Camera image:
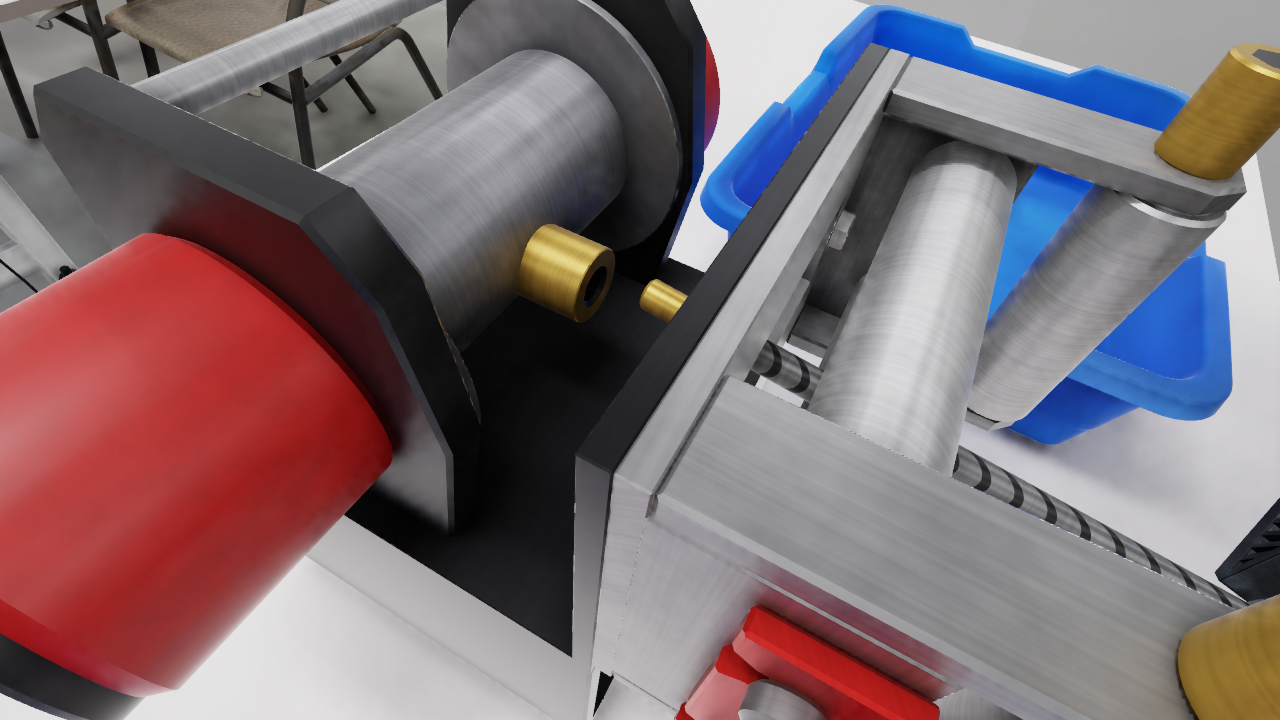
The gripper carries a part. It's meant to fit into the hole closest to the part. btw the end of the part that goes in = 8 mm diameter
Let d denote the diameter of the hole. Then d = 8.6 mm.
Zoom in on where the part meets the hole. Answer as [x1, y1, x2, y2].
[560, 200, 690, 330]
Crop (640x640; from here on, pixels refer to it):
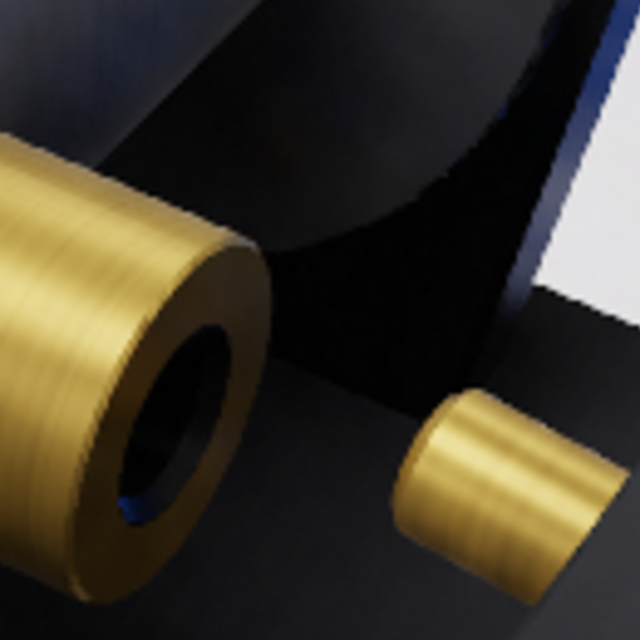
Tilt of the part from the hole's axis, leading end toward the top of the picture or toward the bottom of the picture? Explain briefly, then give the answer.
Leading end at (425, 454)
10 mm back along its center line: (600, 551)
If it were straight, that would be at (606, 536)
The difference has a component of 15.6 px toward the bottom of the picture
At about 20.71 px/mm, that's 15.6 / 20.71 = 0.8 mm
Its tail end leans asin(0.8 / 10) = 5° that way, so its leading end points toward the top of the picture
Final answer: Up
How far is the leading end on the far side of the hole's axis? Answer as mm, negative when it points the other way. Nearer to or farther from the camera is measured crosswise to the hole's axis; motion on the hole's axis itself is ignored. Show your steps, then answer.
Leading end at (425, 454), hole at (175, 424)
Gap along the axis ≈ 12.6 mm
Pushed straight in, it lands at (206, 354)
Its miss has a component of 0.2 px to the far side
Scale that way ≈ 6.93 px/mm
Offset = 0.2 / 6.93 = 0.0 mm
Final answer: 0.0
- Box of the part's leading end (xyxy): [382, 381, 468, 525]
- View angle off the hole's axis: 70 degrees
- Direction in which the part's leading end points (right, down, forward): [-0.85, -0.49, 0.20]
